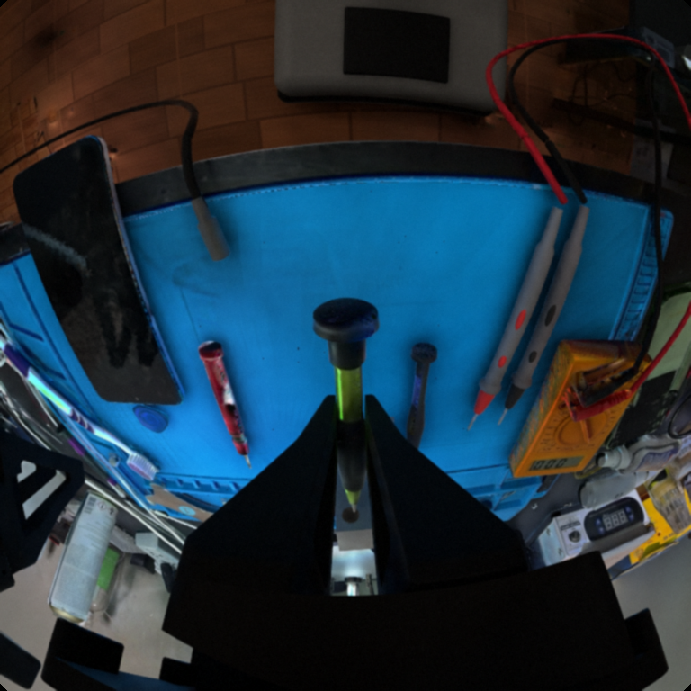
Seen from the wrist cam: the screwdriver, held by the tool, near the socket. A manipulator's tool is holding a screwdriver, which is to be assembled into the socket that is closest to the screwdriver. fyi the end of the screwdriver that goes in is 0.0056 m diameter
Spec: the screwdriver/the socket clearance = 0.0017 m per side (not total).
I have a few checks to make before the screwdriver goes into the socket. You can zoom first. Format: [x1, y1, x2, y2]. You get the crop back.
[280, 470, 380, 570]
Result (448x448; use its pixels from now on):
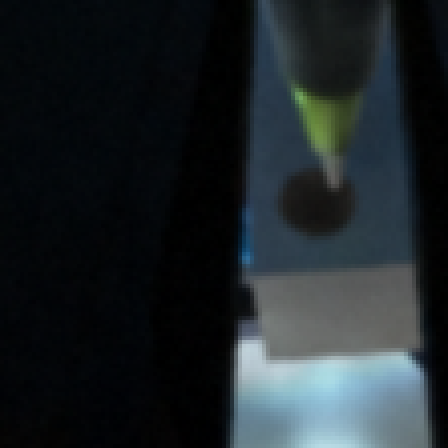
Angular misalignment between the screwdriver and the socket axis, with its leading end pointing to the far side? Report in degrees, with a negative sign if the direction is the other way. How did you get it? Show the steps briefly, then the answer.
If it were straight, the screwdriver would be seen about 26° from end-on
It's seen about 27° from end-on
Its rear end leans 27 - 26 = 1° to the far side, so its leading end points to the near side
Answer: -1
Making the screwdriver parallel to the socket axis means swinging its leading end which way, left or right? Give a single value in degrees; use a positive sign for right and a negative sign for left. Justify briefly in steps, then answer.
Leading end at (335, 185)
30 mm back along its center line: (328, 46)
If it were straight, that would be at (327, 50)
The difference has a component of 1.2 px right
At about 10.68 px/mm, that's 1.2 / 10.68 = 0.1 mm
Its rear end leans asin(0.1 / 30) = 0° that way
Answer: 0
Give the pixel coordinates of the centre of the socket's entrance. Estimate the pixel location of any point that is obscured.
(317, 201)
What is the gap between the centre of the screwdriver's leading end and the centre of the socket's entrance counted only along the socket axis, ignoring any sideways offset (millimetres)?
3.2
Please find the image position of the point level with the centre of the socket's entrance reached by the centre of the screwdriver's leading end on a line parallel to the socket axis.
(335, 197)
